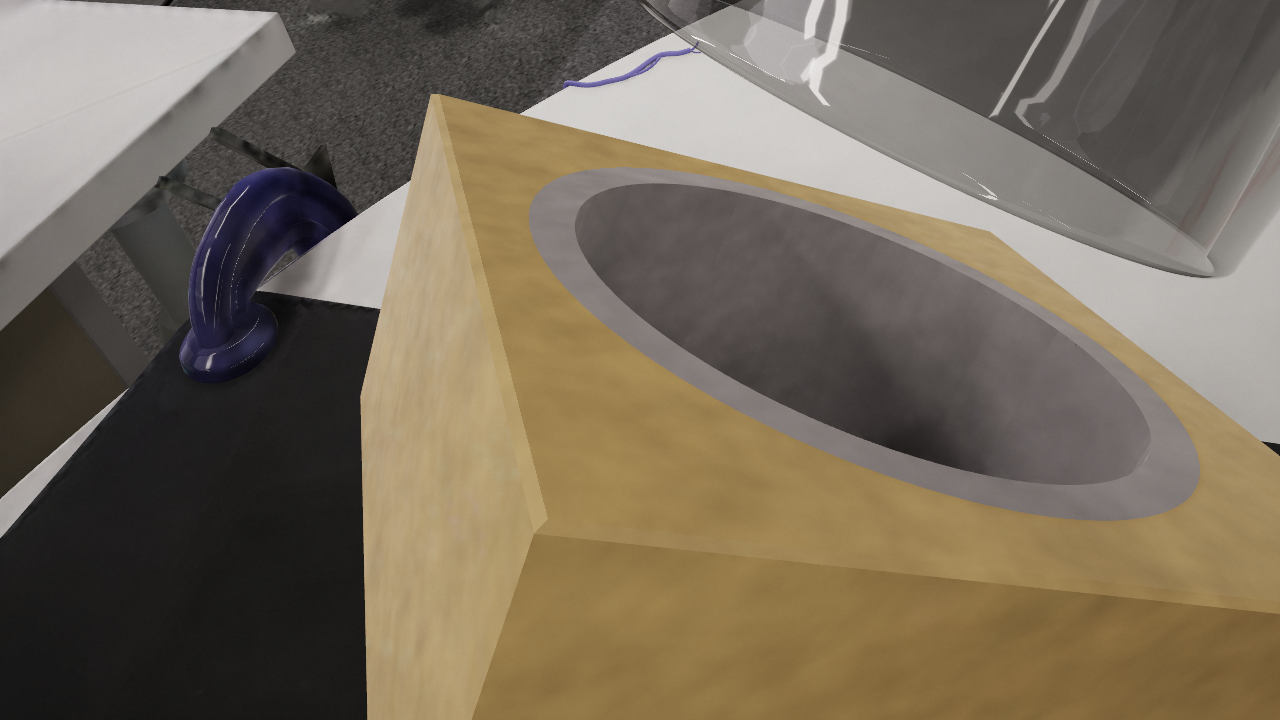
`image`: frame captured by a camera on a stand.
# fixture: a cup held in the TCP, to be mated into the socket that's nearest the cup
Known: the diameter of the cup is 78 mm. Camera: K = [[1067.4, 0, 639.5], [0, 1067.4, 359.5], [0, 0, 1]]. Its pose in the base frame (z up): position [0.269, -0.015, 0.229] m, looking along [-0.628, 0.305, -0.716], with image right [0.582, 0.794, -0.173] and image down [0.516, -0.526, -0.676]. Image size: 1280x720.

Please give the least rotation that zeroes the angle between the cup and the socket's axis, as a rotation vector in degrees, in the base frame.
[4, -3, 2]
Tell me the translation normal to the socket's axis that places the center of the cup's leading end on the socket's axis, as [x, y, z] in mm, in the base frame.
[-0.6, 5.1, -3.5]
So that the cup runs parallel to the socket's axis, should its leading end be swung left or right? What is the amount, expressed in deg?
Right, 4.9°
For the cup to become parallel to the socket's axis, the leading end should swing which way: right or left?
Right
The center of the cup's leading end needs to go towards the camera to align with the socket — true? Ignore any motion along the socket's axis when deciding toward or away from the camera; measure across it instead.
No
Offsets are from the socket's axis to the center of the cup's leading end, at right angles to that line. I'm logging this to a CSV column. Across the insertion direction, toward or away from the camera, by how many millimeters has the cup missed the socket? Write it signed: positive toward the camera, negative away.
5.4
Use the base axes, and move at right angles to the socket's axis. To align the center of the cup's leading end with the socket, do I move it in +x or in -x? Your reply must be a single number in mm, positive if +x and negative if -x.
-0.6
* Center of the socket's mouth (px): [859, 306]
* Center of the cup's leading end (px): [917, 116]
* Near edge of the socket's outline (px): [813, 418]
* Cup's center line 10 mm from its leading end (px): [960, 37]
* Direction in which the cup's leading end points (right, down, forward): [-0.39, 0.83, 0.41]
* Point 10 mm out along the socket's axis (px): [889, 239]
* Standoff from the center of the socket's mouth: 26.5 mm
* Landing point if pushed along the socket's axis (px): [833, 309]
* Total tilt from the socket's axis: 5.1°
